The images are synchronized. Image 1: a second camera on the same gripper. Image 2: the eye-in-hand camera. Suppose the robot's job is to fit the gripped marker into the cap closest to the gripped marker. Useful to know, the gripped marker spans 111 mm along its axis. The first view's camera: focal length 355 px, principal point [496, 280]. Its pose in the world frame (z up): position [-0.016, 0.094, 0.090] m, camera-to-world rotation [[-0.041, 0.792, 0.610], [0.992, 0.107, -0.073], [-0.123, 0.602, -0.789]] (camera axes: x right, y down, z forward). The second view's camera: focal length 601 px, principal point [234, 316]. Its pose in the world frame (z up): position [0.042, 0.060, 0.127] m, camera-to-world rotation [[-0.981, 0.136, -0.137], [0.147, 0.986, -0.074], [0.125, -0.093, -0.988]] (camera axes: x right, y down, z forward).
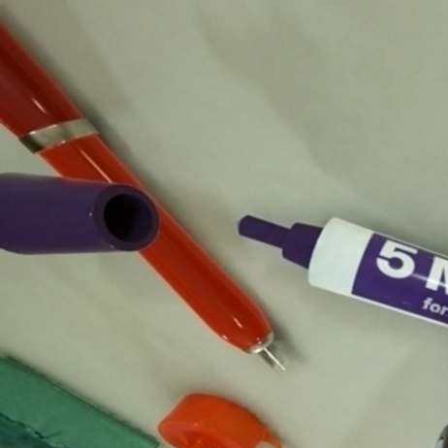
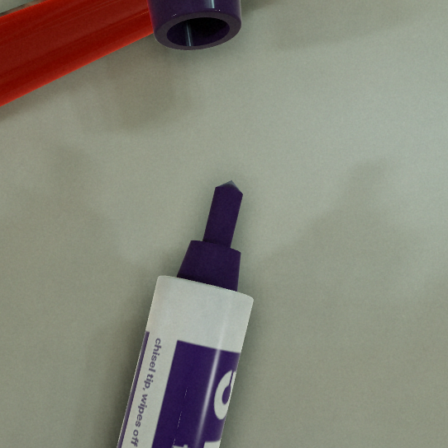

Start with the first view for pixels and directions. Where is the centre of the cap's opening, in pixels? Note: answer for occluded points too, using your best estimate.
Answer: [129, 218]
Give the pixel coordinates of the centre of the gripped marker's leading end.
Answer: [235, 222]
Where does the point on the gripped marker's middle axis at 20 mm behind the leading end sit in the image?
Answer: [326, 252]
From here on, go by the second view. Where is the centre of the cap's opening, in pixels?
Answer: [198, 32]
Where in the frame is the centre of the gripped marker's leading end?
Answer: [231, 180]
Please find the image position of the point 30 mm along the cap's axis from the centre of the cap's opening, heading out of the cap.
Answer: [220, 201]
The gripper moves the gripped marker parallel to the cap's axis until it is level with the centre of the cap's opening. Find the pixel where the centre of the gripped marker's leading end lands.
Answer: [210, 23]
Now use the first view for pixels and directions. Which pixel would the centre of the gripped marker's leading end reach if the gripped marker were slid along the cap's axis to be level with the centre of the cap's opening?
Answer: [113, 217]
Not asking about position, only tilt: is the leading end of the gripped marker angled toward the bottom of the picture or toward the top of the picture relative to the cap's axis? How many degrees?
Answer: Up, 18°
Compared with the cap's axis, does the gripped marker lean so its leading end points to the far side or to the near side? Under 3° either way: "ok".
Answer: Near side
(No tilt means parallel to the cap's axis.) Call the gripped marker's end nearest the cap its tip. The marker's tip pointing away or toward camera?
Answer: toward
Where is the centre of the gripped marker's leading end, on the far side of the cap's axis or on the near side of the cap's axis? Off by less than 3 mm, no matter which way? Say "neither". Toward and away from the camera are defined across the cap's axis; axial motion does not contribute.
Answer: Near side
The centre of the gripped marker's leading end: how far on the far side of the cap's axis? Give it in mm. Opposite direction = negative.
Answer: -3.7
